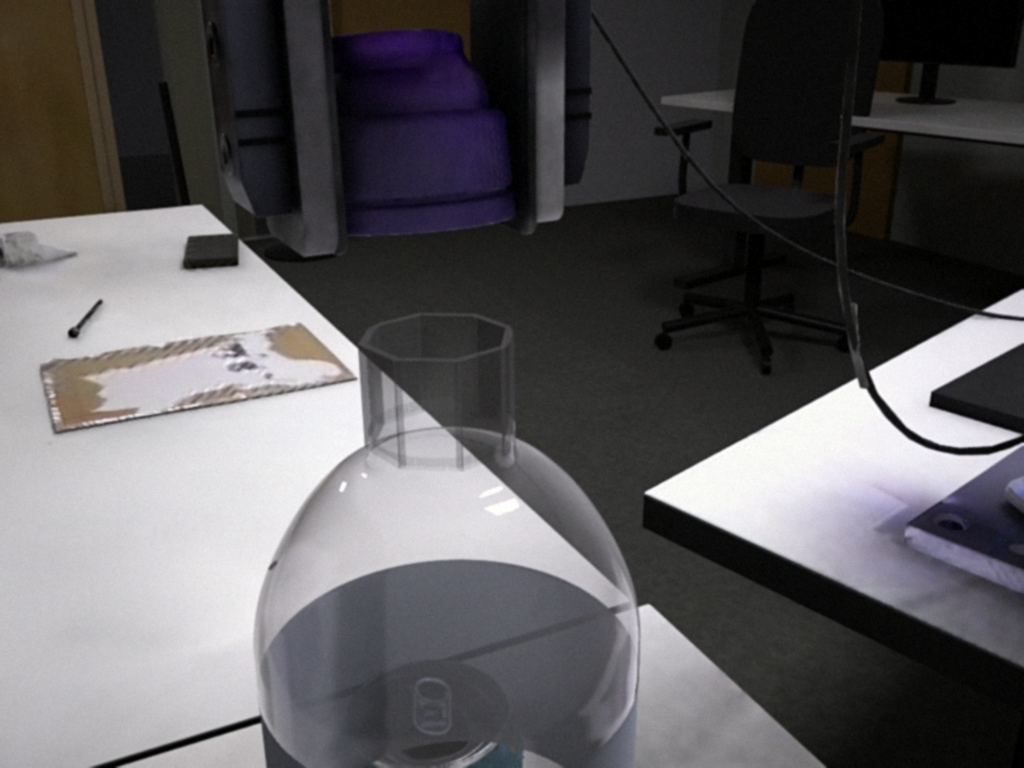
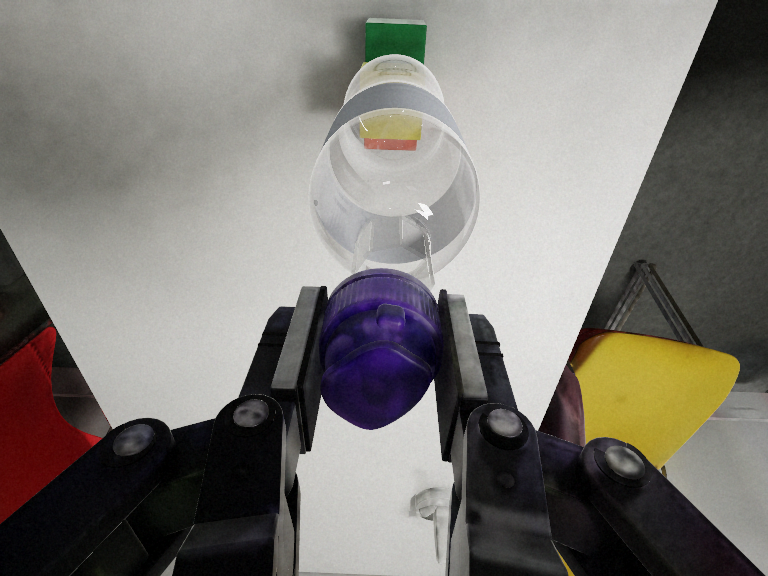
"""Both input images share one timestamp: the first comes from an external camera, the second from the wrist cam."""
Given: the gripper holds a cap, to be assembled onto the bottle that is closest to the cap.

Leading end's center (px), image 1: (415, 223)
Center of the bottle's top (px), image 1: (436, 335)
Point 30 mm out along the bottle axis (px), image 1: (430, 155)
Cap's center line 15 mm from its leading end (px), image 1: (406, 126)
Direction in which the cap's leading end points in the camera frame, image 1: [0.07, 0.96, 0.26]
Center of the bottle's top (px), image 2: (393, 279)
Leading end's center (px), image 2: (381, 319)
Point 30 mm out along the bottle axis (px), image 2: (393, 346)
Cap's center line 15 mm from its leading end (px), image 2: (380, 353)
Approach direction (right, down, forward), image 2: [0.02, -0.59, 0.81]
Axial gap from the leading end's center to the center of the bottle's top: 19.5 mm
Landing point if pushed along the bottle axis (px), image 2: (383, 279)
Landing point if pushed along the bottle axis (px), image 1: (420, 338)

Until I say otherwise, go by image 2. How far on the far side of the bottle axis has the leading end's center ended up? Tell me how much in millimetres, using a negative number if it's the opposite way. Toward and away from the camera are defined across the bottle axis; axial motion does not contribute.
0.3

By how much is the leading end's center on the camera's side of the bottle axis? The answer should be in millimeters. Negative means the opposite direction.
-0.3

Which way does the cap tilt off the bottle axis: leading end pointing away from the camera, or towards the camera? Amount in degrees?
8 degrees away

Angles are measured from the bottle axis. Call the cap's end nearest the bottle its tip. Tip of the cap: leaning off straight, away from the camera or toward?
Away

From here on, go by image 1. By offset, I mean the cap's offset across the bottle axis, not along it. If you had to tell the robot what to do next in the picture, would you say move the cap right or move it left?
I'd say move it right.
